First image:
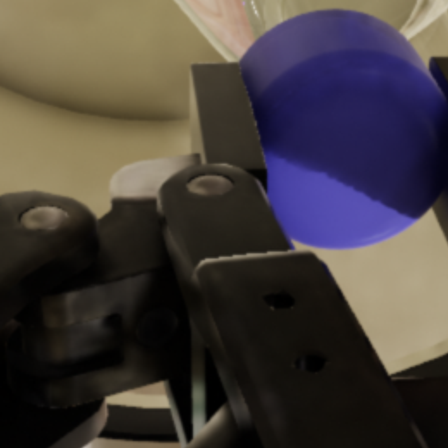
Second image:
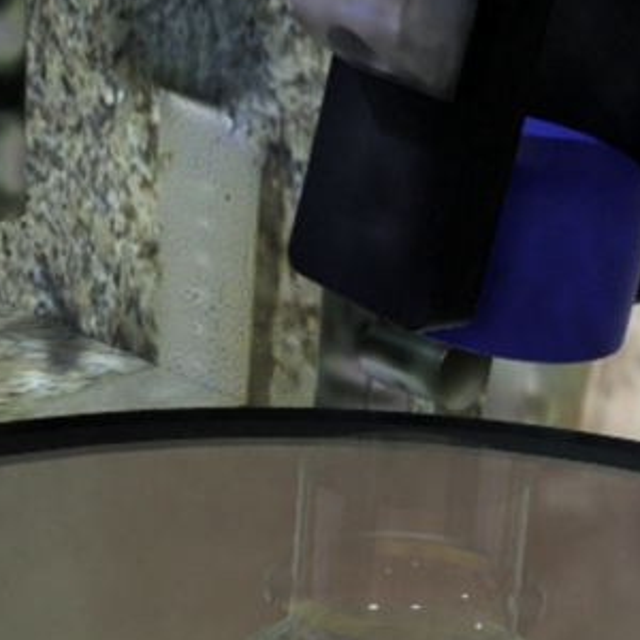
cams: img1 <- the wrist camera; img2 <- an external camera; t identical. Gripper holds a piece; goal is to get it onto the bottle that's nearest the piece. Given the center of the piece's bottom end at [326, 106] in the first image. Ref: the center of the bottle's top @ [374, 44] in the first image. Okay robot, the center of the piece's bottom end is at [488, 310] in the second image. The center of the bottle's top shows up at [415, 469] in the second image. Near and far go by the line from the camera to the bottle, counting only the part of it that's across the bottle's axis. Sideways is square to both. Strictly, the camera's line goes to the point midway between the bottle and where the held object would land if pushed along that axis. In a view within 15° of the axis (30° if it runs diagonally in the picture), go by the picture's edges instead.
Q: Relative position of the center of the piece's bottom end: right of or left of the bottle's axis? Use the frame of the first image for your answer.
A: left

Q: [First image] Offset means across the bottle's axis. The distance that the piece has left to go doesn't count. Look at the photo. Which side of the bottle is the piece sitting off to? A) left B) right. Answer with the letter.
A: A

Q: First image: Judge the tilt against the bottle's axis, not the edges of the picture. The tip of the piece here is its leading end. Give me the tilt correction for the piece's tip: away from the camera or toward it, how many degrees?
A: Toward the camera, 8°

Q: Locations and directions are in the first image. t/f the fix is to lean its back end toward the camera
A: false
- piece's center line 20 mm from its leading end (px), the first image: [352, 164]
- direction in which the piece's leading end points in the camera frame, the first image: [-0.04, -0.44, 0.90]
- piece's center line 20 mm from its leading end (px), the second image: [528, 141]
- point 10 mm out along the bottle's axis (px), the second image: [422, 382]
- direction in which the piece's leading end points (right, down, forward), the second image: [-0.22, 0.92, 0.32]
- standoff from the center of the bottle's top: 16.3 mm
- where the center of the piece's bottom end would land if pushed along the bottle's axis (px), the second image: [476, 446]
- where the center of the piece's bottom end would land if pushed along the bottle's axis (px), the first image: [305, 54]
